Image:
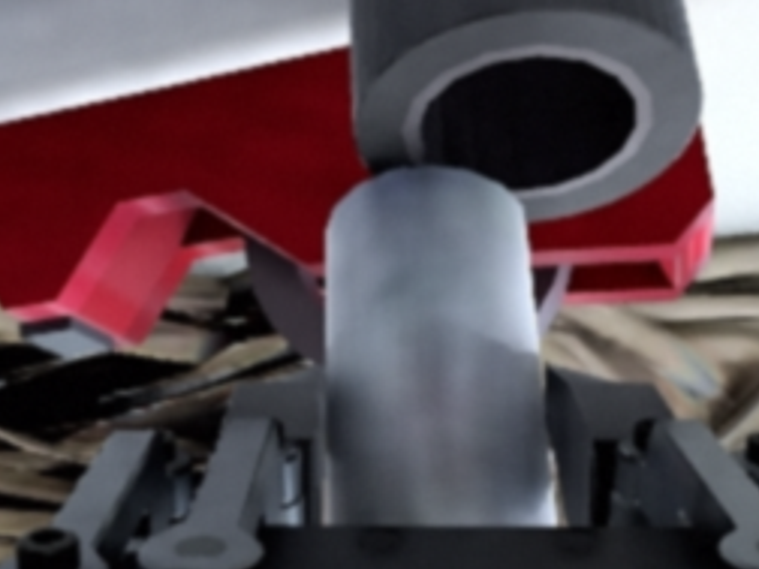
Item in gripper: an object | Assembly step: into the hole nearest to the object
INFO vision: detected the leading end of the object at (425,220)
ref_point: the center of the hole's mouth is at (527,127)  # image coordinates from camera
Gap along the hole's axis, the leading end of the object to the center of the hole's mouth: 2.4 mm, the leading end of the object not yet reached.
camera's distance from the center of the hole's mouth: 23.4 cm
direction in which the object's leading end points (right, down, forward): [-0.01, -0.81, 0.58]
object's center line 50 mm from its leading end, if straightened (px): (442,476)
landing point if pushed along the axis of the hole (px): (425,209)

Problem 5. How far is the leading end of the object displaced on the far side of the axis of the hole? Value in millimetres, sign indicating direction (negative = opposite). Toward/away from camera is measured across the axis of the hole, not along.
21.2

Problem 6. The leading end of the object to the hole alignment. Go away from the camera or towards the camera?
towards

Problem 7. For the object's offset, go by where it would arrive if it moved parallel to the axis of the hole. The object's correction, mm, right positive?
19.0 mm

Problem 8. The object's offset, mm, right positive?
-19.0 mm

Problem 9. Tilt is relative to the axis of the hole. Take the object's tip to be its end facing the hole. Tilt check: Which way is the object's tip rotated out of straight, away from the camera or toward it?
The tip is rotated 3° away from the camera.
